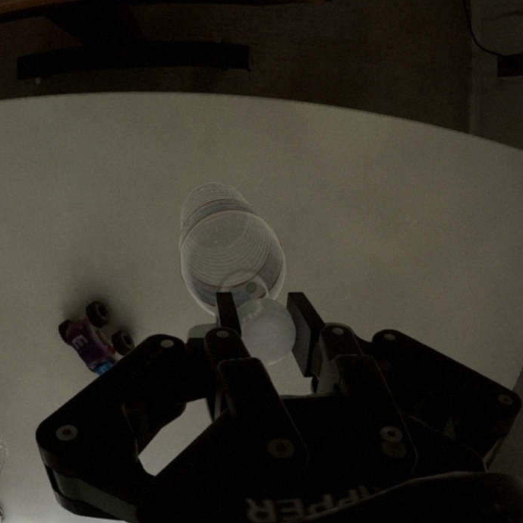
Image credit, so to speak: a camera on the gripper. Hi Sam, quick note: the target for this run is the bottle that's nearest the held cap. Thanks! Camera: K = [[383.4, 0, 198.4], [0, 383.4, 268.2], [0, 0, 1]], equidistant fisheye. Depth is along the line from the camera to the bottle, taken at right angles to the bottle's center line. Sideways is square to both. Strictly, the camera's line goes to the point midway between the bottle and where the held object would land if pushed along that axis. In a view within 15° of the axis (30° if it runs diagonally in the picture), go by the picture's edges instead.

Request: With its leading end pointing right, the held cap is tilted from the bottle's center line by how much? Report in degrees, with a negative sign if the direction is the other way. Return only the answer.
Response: 0

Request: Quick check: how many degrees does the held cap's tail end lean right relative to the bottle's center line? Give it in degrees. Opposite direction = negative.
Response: 0

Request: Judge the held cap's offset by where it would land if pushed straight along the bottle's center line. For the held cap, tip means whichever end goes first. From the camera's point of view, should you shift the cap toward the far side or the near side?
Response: The near side

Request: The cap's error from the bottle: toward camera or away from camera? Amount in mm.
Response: Away from camera, 4.5 mm.
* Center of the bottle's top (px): (246, 303)
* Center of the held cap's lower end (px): (259, 327)
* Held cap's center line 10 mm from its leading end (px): (263, 338)
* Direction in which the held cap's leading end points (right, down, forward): [-0.02, -0.34, 0.94]
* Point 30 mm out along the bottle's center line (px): (257, 335)
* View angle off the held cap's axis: 30°
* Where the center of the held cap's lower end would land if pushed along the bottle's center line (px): (253, 309)
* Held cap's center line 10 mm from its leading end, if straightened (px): (264, 338)
